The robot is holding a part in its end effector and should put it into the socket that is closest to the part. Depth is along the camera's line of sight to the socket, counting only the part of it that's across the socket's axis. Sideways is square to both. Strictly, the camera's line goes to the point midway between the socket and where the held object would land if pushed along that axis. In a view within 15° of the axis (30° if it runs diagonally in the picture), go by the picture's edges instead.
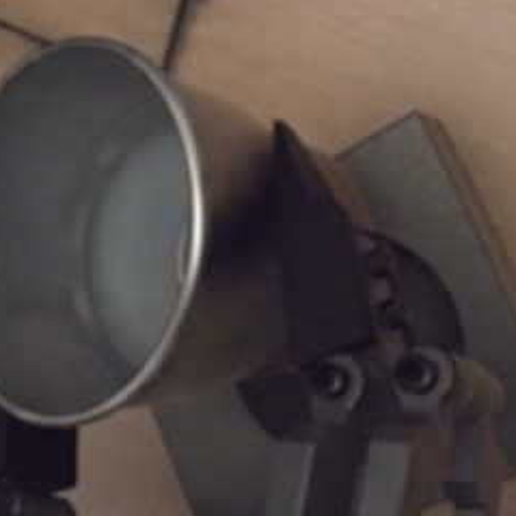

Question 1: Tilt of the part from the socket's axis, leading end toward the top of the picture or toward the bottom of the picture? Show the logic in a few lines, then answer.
Leading end at (267, 256)
50 mm back along its center line: (153, 243)
If it were straight, that would be at (170, 270)
The difference has a component of 32.8 px toward the top of the picture
At about 4.35 px/mm, that's 32.8 / 4.35 = 7.5 mm
Its tail end leans asin(7.5 / 50) = 9° that way, so its leading end points toward the bottom of the picture
=> Down
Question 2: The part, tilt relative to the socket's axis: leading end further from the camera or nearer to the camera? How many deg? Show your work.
Leading end at (267, 256)
50 mm back along its center line: (153, 243)
If it were straight, that would be at (170, 270)
The difference has a component of 9.2 px further from the camera
At about 3.7 px/mm, that's 9.2 / 3.7 = 2.5 mm
Its tail end leans asin(2.5 / 50) = 3° that way, so its leading end points nearer to the camera
=> Nearer, 3°
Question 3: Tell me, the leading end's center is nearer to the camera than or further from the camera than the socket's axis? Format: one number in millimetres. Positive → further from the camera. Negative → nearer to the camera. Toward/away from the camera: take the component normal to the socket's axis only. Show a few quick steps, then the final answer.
Leading end at (267, 256), socket at (339, 351)
Gap along the axis ≈ 6.8 mm
Pushed straight in, it lands at (277, 254)
Its miss has a component of 25.1 px further from the camera
Scale that way ≈ 3.19 px/mm
Offset = 25.1 / 3.19 = 7.9 mm
=> 7.9
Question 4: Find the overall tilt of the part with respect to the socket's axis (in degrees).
9°
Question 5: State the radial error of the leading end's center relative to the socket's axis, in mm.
34.4 mm
